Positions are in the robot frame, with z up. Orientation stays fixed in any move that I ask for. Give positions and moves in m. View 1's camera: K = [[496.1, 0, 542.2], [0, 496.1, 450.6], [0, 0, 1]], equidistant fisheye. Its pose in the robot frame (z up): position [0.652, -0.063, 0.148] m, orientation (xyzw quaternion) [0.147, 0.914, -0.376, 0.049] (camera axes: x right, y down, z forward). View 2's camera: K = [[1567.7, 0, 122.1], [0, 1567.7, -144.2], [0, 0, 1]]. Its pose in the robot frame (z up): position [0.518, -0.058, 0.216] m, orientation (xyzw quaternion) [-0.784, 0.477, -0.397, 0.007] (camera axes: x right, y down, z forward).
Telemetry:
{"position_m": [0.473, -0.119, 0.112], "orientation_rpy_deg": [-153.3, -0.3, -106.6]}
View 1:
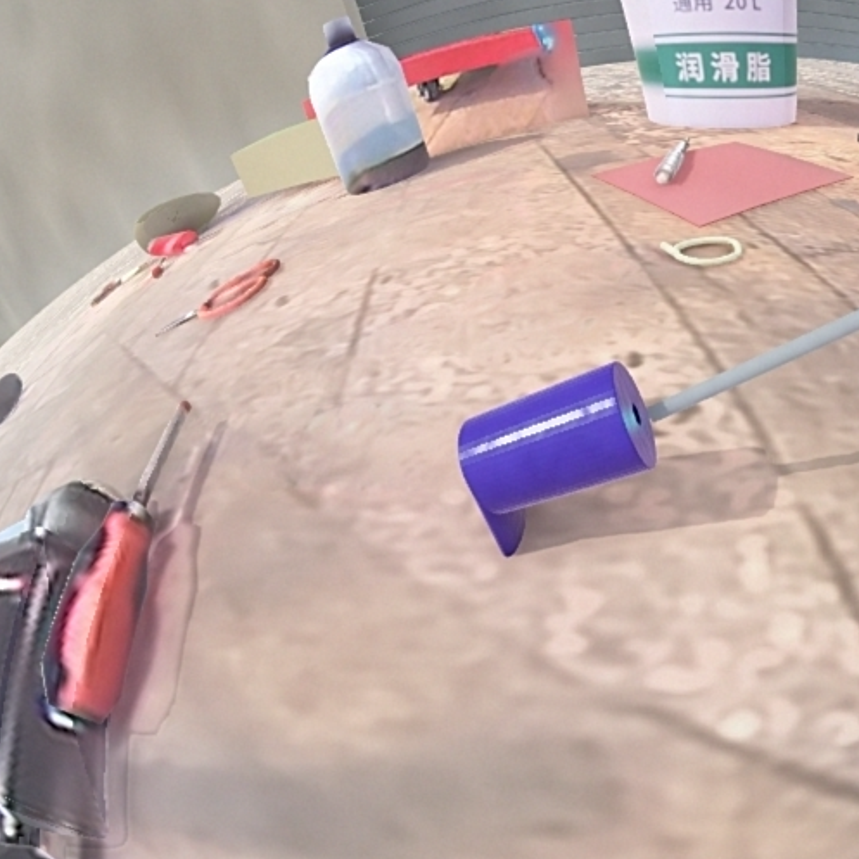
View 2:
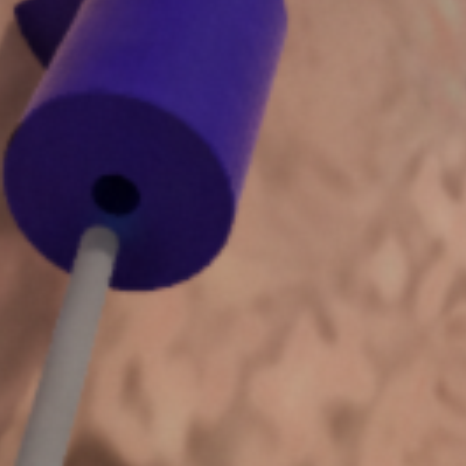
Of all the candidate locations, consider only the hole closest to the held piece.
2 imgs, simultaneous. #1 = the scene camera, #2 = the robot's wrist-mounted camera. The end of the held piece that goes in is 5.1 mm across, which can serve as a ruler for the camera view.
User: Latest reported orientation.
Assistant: [-153.3, -0.3, -106.6]

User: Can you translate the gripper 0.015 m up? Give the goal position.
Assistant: [0.473, -0.119, 0.127]
